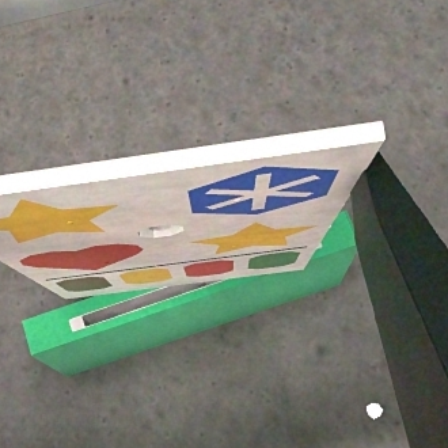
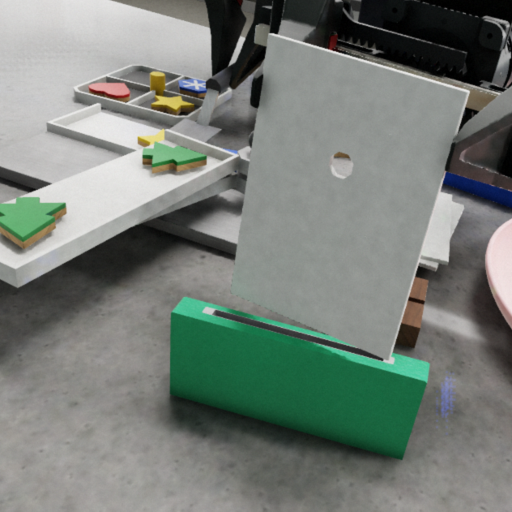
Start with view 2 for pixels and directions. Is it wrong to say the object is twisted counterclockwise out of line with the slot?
Yes
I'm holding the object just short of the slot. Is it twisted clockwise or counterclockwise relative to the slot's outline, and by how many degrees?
Clockwise, 12 degrees.
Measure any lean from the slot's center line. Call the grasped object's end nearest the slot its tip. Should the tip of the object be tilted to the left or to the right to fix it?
The tip should be tilted to the right.
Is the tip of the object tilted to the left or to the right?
The tip is tilted to the left.
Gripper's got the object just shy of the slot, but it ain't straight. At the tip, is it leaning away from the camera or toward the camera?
Toward
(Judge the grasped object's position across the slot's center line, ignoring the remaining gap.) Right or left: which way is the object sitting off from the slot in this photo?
right
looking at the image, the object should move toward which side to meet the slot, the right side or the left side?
the left side
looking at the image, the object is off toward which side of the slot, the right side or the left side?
the right side
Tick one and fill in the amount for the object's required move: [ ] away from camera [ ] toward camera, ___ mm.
Away from camera, 1 mm
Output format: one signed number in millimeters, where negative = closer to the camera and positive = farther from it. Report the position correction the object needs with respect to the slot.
1
